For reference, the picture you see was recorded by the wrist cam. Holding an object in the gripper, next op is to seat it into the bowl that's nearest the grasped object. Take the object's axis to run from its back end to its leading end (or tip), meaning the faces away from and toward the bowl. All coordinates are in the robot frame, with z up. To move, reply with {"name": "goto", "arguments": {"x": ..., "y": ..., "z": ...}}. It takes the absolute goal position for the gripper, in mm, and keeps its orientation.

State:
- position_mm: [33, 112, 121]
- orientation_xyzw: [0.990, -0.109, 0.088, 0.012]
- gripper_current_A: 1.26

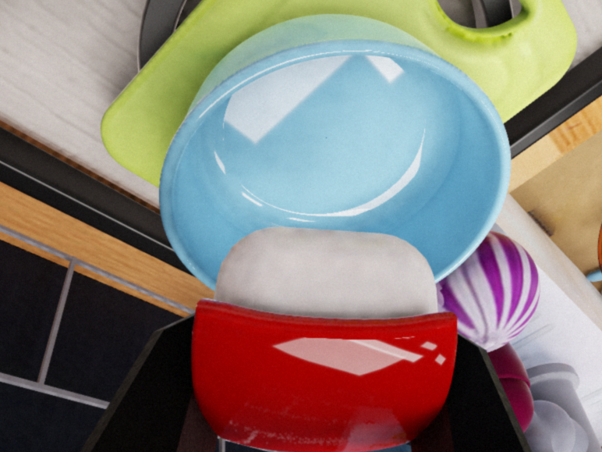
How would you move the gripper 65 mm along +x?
{"name": "goto", "arguments": {"x": 98, "y": 112, "z": 121}}
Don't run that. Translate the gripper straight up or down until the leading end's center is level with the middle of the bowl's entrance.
{"name": "goto", "arguments": {"x": 33, "y": 112, "z": 100}}
